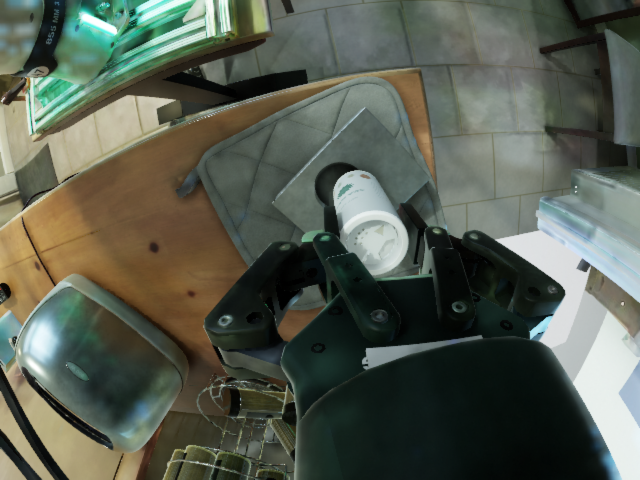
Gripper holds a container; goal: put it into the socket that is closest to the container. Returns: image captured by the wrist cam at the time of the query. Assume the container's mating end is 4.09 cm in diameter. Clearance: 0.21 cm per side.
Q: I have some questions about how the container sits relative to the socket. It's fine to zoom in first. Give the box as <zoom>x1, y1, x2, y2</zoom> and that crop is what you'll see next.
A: <zoom>270, 140, 430, 300</zoom>
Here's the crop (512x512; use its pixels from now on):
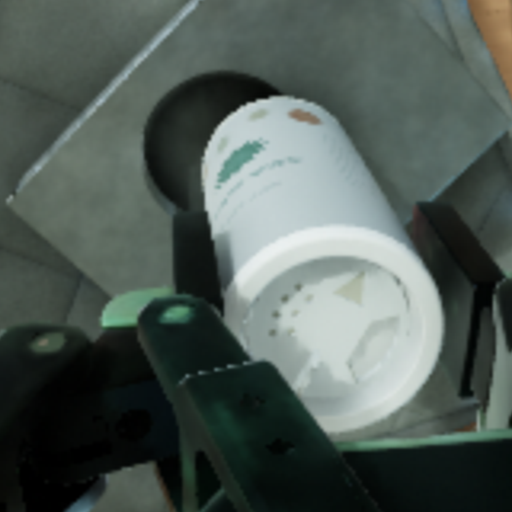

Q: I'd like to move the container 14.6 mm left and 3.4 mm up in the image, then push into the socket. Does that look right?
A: Not yet. Tilt the container's rear end 5.2 deg up in the image, pivoting on its leading end. Then make that move, and push it straight in.
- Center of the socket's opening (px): [224, 154]
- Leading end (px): [279, 171]
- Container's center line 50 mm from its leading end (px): [303, 248]
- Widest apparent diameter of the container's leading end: 153 px
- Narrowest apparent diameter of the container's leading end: 143 px
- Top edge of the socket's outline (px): [226, 71]
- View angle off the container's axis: 20.5 deg
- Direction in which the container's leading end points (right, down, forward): [0.02, -0.49, 0.87]

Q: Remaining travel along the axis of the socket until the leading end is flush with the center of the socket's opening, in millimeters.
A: Hard to tell when looking along the axis: probably 0 to 8 mm. A side view would settle it.
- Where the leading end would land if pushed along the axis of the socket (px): [278, 168]
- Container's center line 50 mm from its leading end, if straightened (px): [301, 229]
